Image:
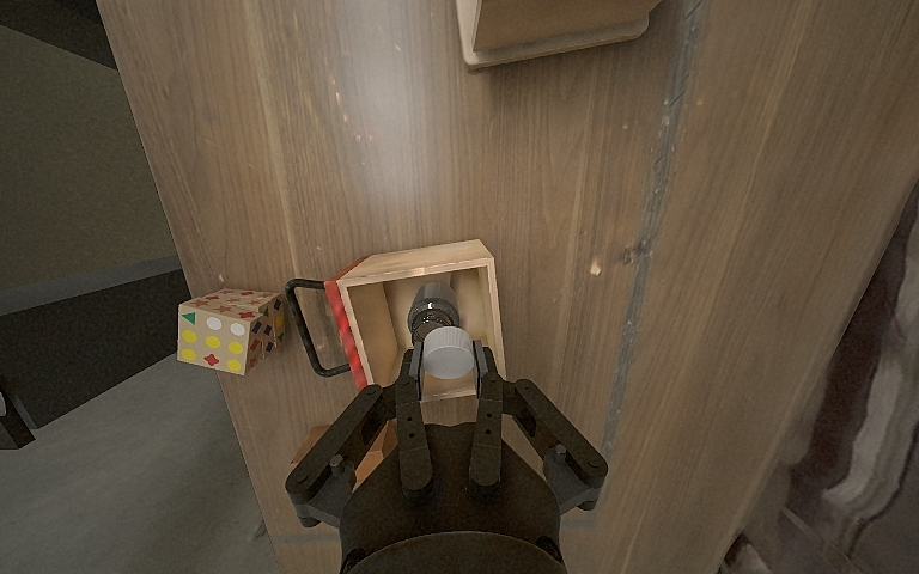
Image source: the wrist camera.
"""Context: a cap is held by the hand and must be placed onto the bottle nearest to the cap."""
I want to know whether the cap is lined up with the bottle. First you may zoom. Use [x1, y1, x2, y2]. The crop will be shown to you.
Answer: [360, 290, 500, 430]
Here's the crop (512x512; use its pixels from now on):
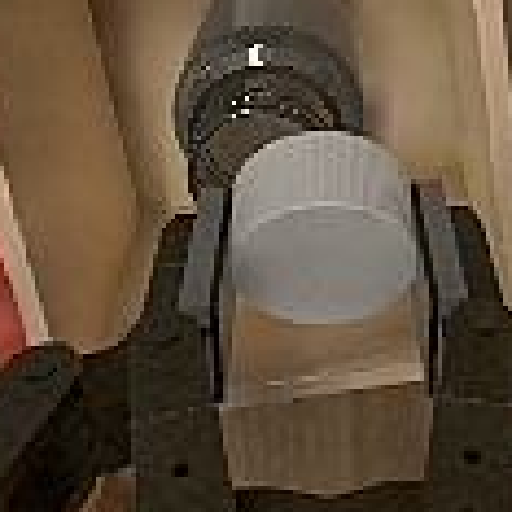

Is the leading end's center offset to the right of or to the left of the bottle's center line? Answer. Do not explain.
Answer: right

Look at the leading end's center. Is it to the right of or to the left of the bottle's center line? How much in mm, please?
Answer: 12.6 mm right

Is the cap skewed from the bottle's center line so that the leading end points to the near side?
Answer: yes

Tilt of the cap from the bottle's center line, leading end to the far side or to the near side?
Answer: near side
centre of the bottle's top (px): (262, 177)
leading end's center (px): (322, 194)
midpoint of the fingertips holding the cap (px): (323, 238)
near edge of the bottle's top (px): (265, 106)
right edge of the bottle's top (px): (340, 179)
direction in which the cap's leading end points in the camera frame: [-0.05, -0.60, 0.80]
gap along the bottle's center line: 7.3 mm
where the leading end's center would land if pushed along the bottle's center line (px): (322, 176)
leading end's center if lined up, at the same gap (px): (261, 194)
